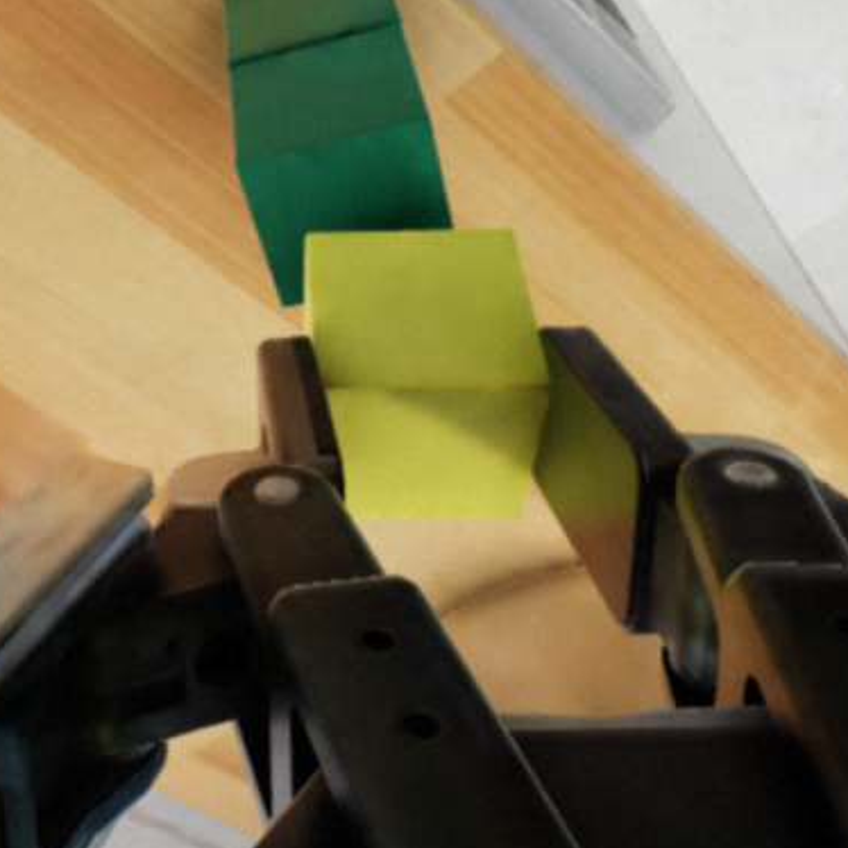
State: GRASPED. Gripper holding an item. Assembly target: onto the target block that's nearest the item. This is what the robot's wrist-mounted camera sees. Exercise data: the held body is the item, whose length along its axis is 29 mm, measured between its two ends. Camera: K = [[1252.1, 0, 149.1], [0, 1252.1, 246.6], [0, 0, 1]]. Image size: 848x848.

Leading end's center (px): x=401, y=299
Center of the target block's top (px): x=352, y=220
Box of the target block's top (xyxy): [233, 117, 463, 311]
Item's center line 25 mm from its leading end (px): x=421, y=432
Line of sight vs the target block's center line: 38°
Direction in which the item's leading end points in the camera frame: [0.04, -0.69, 0.73]
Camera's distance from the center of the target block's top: 19.2 cm
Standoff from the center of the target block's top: 9 mm
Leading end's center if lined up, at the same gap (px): x=359, y=258
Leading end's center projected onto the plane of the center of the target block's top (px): x=393, y=260
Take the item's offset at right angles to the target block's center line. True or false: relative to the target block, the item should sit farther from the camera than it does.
False
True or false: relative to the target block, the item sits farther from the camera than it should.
True
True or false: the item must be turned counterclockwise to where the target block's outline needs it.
True
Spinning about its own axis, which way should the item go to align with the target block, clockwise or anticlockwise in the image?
It should go anticlockwise.
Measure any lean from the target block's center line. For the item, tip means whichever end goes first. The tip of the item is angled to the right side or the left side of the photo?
It is angled to the right side.
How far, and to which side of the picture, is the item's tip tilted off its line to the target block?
3° to the right
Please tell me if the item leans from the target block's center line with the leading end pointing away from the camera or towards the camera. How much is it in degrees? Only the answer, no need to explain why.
Towards, 4°
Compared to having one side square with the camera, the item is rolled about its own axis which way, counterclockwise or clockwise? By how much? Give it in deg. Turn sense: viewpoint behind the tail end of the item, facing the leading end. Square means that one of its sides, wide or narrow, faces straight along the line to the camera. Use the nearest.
Clockwise, 10°
